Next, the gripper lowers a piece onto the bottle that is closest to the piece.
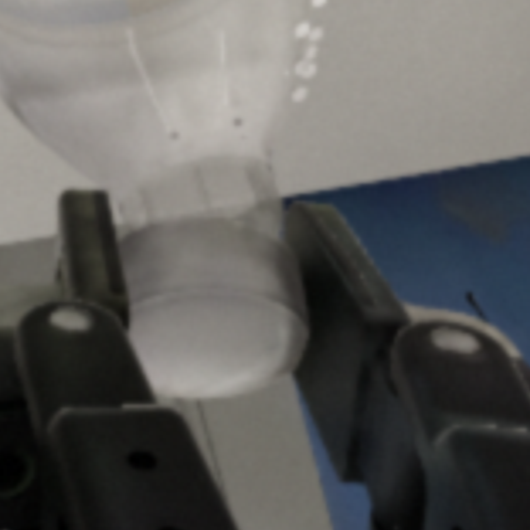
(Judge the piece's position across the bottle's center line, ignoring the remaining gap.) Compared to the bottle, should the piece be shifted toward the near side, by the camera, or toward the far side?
Toward the far side, 5 mm.

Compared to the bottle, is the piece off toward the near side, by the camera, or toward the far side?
Toward the near side, 5 mm.

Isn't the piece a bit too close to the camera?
Yes

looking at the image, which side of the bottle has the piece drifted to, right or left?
left

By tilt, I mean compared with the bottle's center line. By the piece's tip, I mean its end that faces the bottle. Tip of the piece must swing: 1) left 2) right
1

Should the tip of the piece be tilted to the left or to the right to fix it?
The tip should be tilted to the left.

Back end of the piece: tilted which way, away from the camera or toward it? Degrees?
Toward the camera, 12°
